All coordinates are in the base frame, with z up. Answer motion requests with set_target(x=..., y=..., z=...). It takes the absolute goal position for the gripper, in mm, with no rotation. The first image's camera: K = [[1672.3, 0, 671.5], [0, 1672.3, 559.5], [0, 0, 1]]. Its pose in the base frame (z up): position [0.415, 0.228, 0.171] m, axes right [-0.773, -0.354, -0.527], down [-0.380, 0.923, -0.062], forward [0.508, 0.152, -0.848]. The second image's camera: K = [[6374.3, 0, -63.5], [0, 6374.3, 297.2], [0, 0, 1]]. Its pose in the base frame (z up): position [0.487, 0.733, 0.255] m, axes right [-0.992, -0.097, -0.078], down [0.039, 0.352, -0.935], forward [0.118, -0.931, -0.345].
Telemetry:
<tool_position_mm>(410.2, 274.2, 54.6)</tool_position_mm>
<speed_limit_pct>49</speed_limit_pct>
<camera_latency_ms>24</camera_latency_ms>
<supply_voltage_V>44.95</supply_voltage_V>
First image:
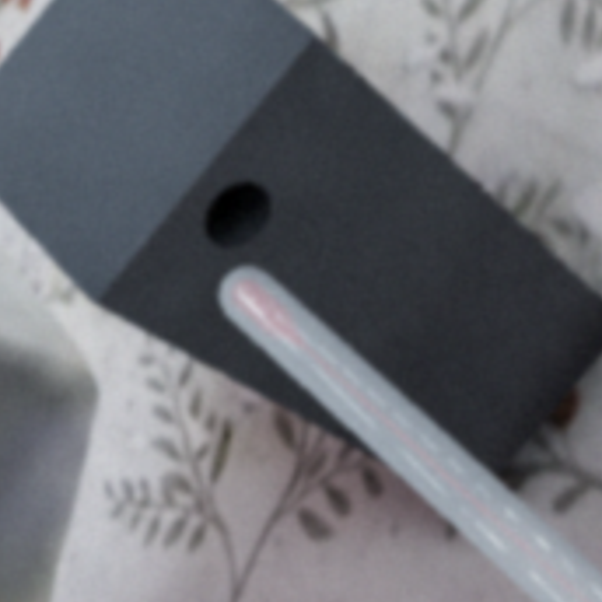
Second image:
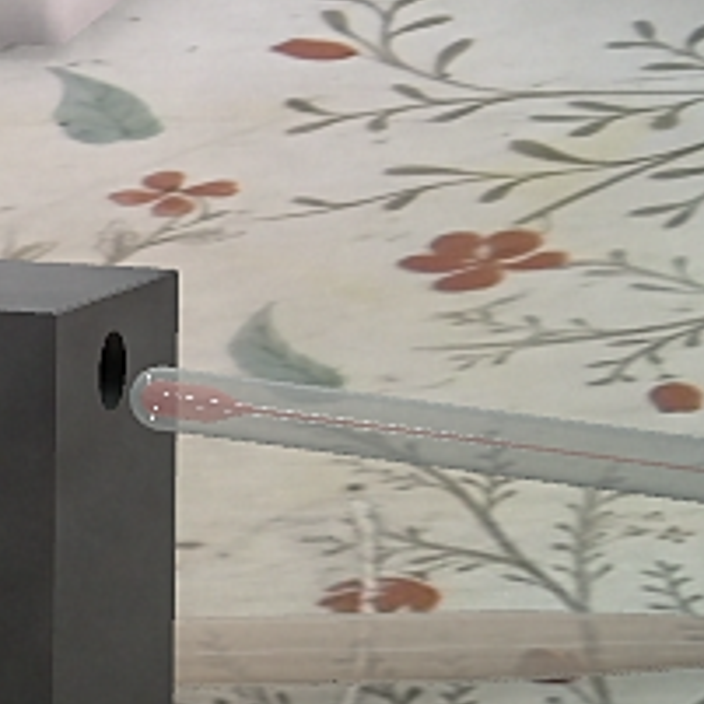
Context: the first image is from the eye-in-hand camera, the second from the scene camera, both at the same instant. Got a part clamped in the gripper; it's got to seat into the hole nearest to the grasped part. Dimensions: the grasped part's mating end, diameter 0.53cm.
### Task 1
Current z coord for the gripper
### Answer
54.6

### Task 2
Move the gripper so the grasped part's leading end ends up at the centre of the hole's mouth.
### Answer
set_target(x=412.2, y=268.5, z=54.5)
